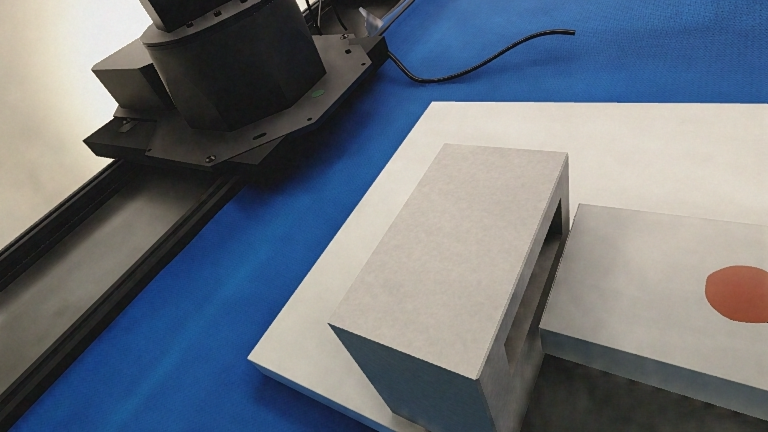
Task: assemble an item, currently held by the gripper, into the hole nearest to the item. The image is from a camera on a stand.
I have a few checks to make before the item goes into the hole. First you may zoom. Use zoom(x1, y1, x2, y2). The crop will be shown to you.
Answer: zoom(378, 42, 768, 432)
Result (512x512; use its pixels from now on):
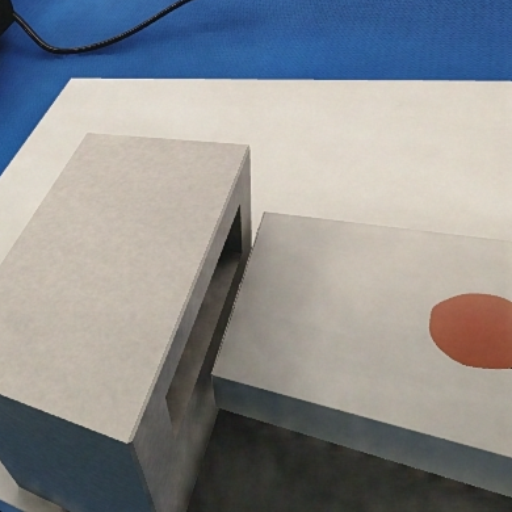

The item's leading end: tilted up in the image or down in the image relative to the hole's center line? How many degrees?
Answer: 1° down

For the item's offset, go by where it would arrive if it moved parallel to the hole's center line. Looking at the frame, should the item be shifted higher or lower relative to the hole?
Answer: Lower

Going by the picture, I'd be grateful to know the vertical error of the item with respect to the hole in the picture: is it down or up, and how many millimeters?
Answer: Up, 4.2 mm

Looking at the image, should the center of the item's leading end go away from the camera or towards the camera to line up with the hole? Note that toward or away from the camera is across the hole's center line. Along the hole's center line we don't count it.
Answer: Towards

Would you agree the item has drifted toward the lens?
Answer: No

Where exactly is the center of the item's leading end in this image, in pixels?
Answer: [240, 303]

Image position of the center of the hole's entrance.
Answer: [209, 313]

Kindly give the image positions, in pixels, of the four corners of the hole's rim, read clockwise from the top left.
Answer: [240, 202], [242, 253], [175, 440], [165, 397]

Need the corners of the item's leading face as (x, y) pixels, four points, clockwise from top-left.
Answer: [263, 211], [263, 248], [215, 407], [210, 374]

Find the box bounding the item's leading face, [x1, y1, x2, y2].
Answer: [210, 211, 263, 407]

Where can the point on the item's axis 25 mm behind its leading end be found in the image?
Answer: [348, 325]

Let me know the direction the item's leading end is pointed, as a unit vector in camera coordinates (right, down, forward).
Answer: [-0.83, -0.14, 0.54]

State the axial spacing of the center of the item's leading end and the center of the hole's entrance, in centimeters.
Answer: 0.28

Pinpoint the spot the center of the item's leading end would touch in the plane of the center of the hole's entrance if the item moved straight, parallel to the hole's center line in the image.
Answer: [229, 301]
